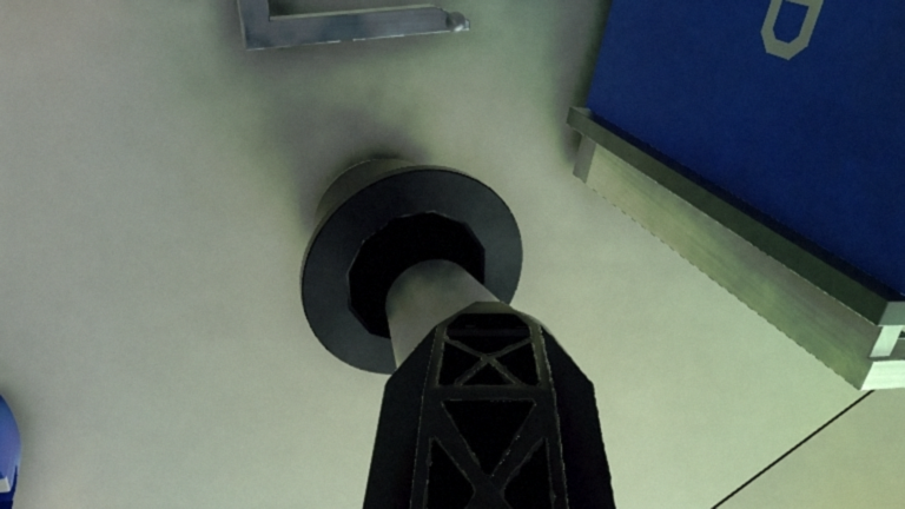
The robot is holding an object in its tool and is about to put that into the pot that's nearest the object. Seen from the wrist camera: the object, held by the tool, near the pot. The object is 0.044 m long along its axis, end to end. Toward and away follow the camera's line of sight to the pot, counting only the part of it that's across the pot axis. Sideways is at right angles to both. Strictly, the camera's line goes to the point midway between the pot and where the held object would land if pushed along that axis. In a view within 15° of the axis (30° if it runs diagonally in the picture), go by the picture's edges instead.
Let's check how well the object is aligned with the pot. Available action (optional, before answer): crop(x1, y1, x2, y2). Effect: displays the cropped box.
crop(280, 180, 530, 430)
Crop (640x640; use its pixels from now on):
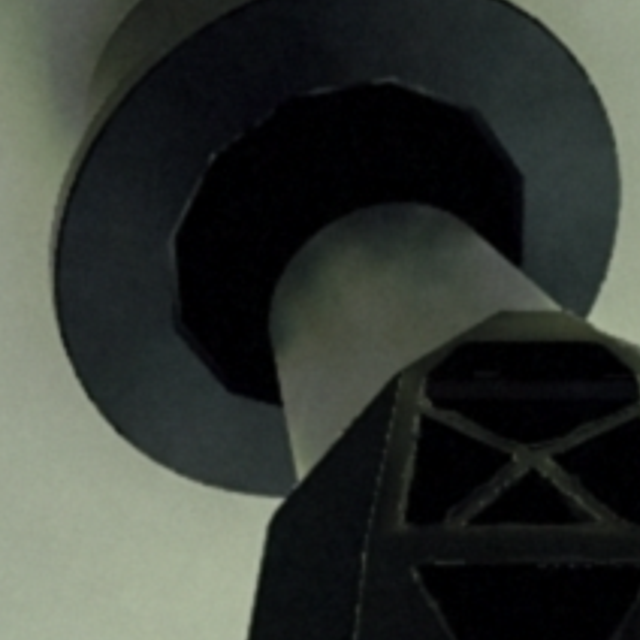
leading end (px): [383, 306]
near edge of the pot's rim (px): [264, 119]
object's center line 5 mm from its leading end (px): [400, 336]
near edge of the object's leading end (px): [327, 220]
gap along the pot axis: 0.19 cm
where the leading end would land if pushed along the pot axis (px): [376, 296]

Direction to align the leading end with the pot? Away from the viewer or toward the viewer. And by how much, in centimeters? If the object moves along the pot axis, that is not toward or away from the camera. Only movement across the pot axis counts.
0.52 cm toward

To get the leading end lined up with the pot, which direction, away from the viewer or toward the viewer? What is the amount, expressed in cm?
0.52 cm toward

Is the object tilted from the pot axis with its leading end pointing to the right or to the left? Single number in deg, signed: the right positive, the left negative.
2

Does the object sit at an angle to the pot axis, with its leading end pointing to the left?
no

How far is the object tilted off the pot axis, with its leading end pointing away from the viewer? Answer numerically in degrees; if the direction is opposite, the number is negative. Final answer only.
1

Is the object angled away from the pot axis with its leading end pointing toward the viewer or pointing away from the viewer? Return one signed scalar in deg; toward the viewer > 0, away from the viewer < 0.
-1
